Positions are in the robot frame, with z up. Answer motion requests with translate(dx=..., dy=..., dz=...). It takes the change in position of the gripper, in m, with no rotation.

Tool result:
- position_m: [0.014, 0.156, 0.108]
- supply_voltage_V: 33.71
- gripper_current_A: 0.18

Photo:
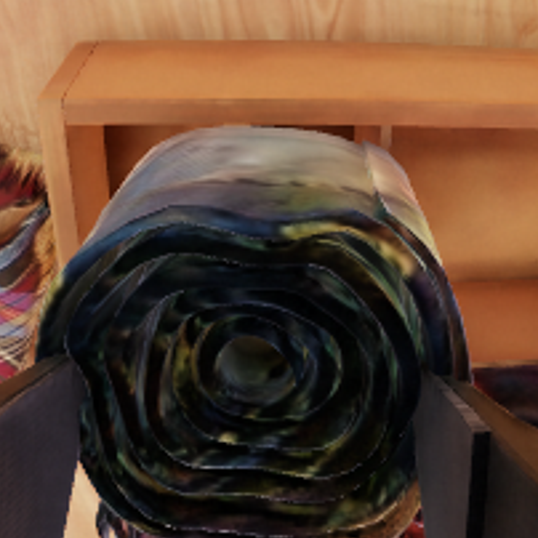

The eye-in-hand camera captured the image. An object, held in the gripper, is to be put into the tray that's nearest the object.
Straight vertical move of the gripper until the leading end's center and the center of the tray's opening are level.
translate(dx=0.000, dy=0.000, dz=-0.010)
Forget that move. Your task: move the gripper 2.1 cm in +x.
translate(dx=0.021, dy=0.000, dz=0.000)
